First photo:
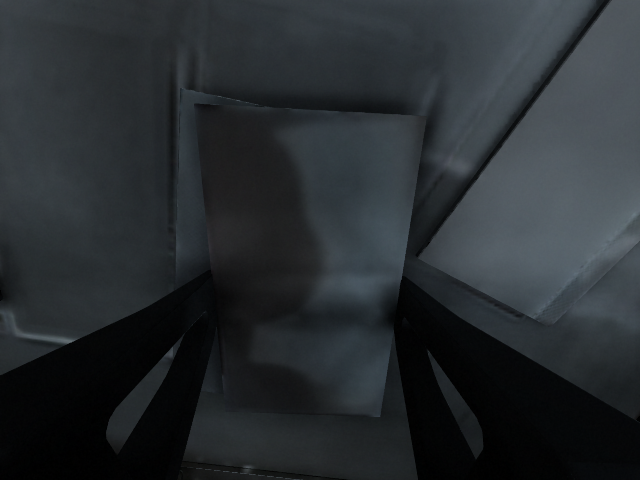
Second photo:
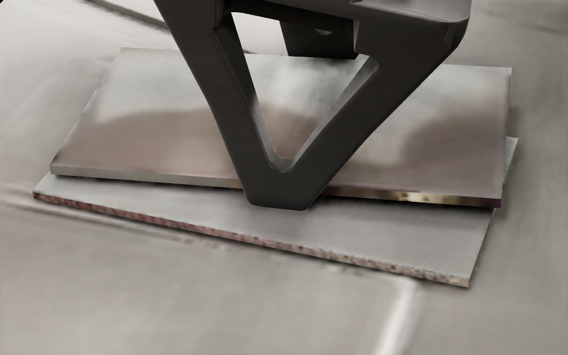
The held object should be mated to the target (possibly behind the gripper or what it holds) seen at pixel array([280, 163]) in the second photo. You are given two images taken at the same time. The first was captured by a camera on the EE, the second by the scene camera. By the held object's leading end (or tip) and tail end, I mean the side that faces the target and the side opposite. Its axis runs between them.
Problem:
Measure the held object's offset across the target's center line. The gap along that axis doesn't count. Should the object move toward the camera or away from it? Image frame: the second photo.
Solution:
toward

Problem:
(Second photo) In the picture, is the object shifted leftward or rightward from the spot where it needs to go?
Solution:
It's shifted rightward.

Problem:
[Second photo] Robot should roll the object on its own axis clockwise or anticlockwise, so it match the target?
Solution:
clockwise
